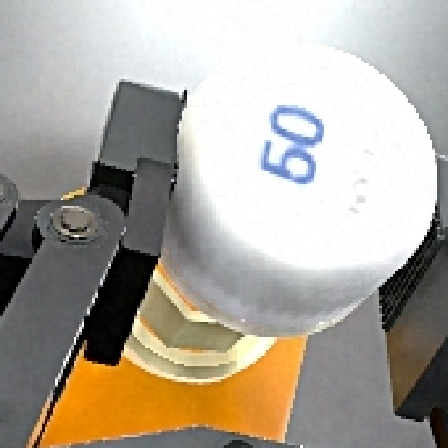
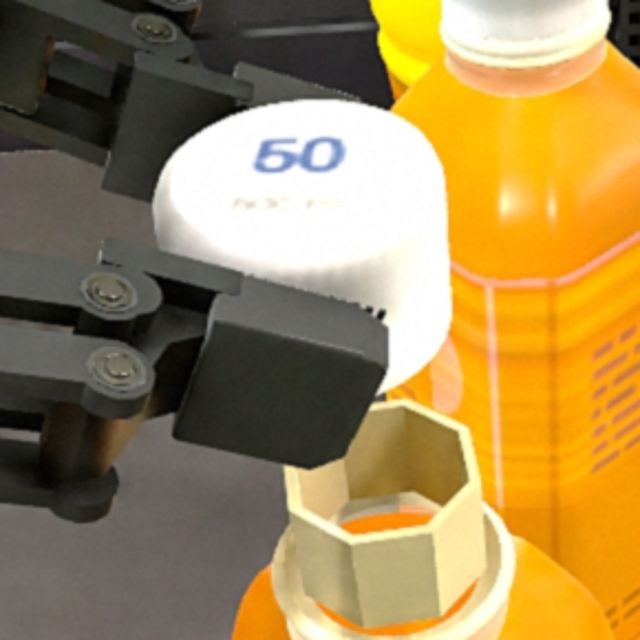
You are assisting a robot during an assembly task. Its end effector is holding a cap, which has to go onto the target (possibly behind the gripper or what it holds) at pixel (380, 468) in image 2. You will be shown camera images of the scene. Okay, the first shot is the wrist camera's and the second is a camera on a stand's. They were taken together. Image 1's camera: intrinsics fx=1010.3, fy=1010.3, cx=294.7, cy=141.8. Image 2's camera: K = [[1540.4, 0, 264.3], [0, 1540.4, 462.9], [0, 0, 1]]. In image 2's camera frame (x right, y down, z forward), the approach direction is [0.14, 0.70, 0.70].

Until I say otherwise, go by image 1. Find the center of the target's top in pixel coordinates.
(225, 246)
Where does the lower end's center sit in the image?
(268, 220)
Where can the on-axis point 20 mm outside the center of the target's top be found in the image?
(260, 200)
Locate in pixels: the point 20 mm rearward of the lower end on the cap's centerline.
(315, 155)
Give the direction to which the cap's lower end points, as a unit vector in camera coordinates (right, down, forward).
[-0.30, 0.44, 0.85]
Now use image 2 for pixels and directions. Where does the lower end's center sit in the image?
(313, 318)
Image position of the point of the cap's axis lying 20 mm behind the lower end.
(295, 176)
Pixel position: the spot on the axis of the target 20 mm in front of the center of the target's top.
(365, 353)
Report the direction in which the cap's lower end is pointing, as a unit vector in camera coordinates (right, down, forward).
[0.12, 0.71, 0.70]
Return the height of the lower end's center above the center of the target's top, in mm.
26.2 mm
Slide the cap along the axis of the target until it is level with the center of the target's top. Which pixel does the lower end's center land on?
(337, 472)
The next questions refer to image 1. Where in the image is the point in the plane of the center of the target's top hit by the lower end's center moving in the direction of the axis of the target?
(221, 279)
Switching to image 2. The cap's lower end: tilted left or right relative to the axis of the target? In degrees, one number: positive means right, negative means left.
-1
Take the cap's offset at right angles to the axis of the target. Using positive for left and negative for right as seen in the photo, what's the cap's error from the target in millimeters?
+5.5 mm
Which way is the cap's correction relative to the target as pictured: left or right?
Right
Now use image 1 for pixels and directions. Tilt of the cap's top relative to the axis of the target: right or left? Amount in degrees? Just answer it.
left, 1 degree
